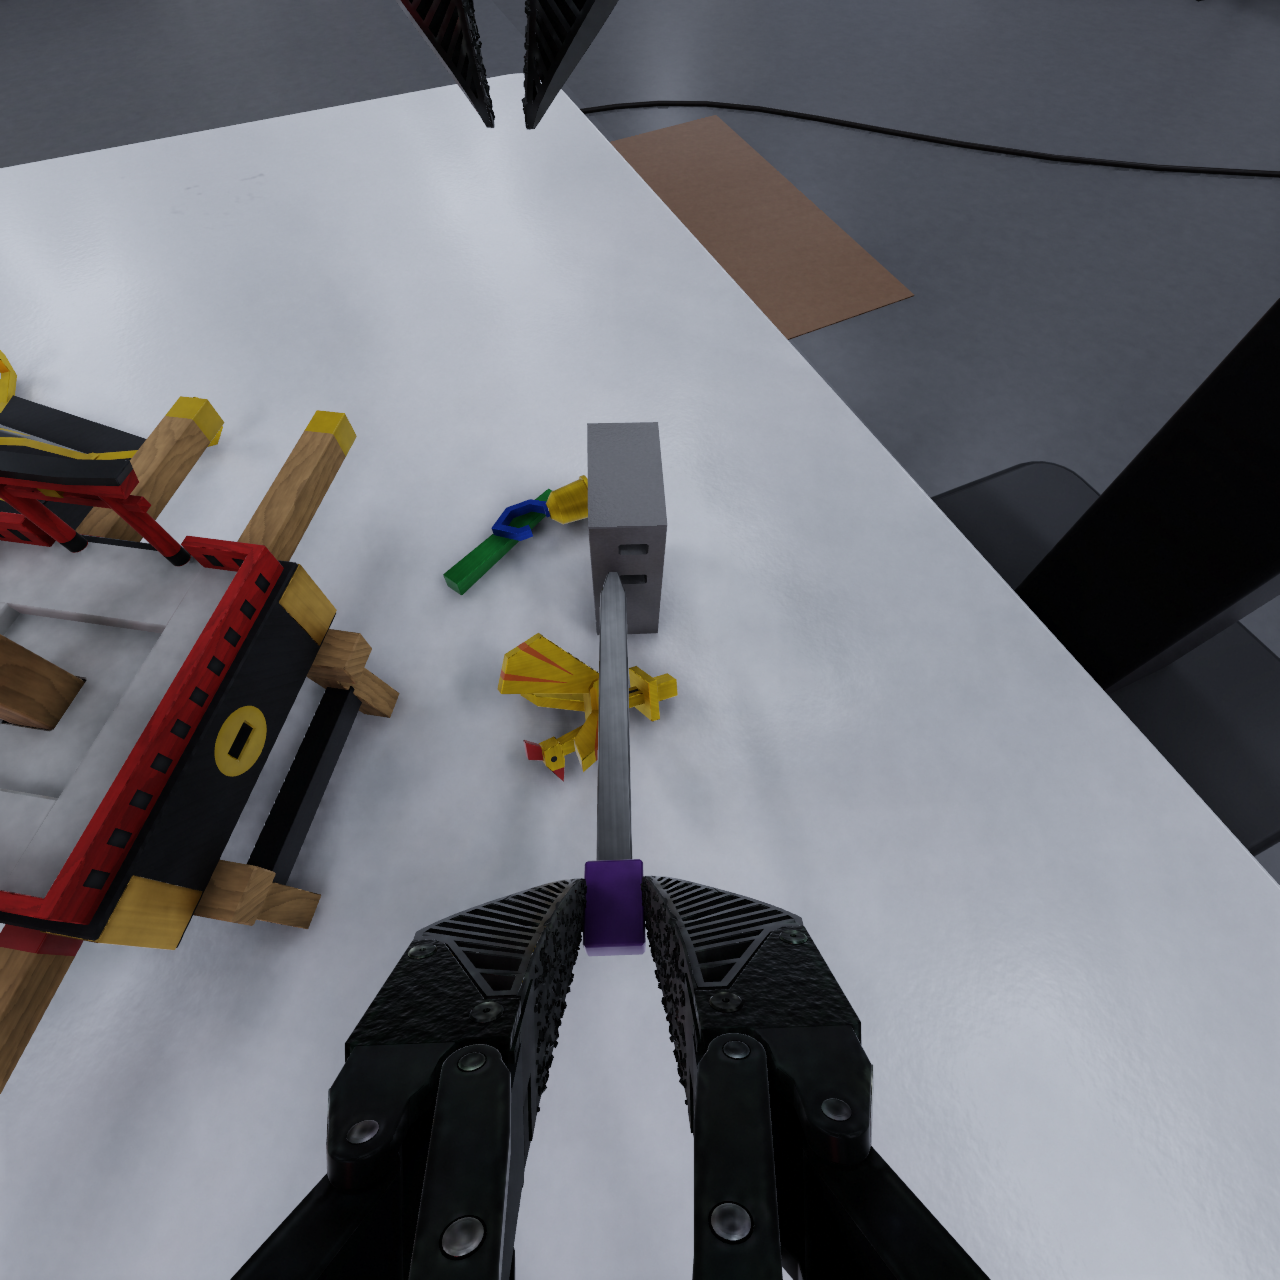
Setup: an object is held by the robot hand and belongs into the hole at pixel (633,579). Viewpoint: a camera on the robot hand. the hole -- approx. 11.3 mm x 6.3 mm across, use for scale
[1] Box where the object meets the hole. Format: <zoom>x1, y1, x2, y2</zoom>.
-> <zoom>540, 550, 660, 670</zoom>
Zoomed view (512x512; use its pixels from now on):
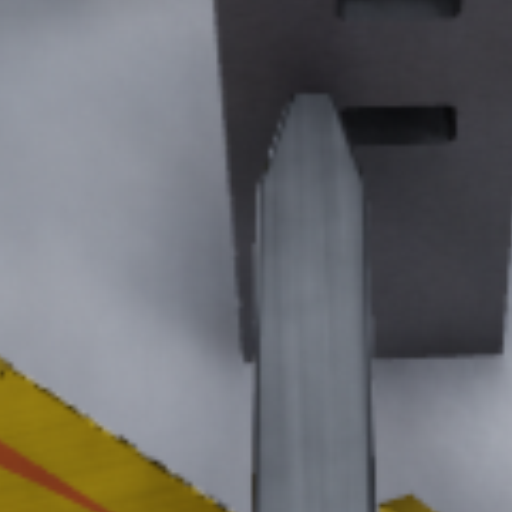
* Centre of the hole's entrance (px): [396, 125]
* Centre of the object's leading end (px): [312, 107]
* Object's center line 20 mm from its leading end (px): [313, 270]
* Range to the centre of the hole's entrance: 25.1 cm
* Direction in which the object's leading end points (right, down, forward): [-0.03, -0.78, 0.63]
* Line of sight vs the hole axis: 55°
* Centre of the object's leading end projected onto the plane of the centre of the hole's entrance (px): [312, 98]

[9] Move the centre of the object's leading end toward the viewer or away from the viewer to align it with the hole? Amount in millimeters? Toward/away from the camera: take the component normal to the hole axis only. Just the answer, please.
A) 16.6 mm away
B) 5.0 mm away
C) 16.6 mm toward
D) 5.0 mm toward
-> B

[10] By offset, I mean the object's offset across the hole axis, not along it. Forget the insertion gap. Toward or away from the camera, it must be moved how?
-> Away from the camera

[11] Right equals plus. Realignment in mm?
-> 7.8 mm

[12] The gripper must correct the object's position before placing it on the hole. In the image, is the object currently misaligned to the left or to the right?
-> To the left

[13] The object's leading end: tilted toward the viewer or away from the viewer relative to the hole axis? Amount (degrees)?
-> 9° away

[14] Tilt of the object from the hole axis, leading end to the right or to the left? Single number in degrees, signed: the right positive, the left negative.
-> 1

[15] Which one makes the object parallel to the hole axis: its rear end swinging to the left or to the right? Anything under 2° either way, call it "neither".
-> neither

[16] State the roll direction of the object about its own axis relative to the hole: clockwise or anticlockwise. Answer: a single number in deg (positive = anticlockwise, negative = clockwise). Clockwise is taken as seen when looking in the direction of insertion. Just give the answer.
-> 2
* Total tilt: 9°
